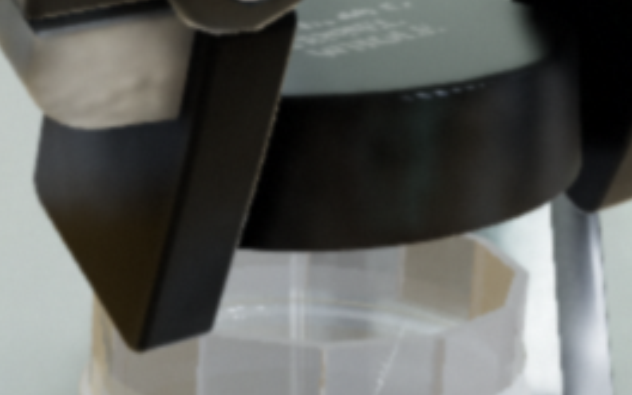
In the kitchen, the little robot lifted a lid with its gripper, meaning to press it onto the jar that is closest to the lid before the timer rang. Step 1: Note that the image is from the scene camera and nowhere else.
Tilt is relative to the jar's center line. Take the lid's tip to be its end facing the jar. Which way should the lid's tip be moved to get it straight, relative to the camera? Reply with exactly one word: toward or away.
toward
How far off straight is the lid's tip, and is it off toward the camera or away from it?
2°, away from the camera
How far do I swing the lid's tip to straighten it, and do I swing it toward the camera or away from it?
2°, toward the camera
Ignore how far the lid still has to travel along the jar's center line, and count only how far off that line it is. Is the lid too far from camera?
Yes
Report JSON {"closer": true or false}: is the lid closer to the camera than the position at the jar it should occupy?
{"closer": false}
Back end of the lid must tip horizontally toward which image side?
Right
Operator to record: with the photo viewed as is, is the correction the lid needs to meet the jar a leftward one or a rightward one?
Leftward
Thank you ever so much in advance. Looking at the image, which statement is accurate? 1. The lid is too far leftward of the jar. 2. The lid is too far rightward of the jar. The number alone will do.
2
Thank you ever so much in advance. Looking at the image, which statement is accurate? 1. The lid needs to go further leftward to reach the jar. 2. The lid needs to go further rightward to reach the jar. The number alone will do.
1
